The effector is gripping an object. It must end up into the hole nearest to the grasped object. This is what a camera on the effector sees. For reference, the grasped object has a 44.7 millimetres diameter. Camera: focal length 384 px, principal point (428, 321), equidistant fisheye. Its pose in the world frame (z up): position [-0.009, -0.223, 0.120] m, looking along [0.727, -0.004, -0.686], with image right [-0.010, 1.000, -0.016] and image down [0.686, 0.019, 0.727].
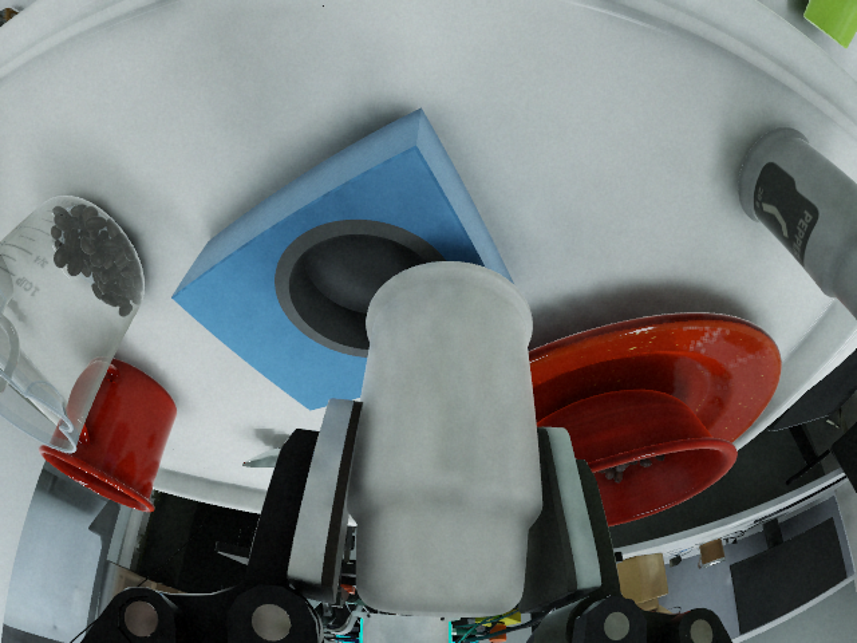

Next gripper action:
Swing the object's rear end 2.5 degrees right and 2.6 degrees away from the camera, pivoting on its leading end. Shift the object 24.4 mm left and 2.6 mm away from the camera. Then guide it straight in.
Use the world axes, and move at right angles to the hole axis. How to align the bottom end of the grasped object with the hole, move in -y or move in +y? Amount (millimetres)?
-y, 24.5 mm
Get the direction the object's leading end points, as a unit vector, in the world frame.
[0.05, 0.04, -1.00]
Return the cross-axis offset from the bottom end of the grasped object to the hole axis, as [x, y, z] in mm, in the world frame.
[0.3, -24.5, 0.0]
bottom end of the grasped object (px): (449, 327)
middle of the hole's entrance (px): (364, 300)
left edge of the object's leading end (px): (367, 317)
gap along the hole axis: 10.4 mm
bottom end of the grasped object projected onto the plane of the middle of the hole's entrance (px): (448, 300)
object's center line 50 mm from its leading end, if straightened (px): (452, 512)
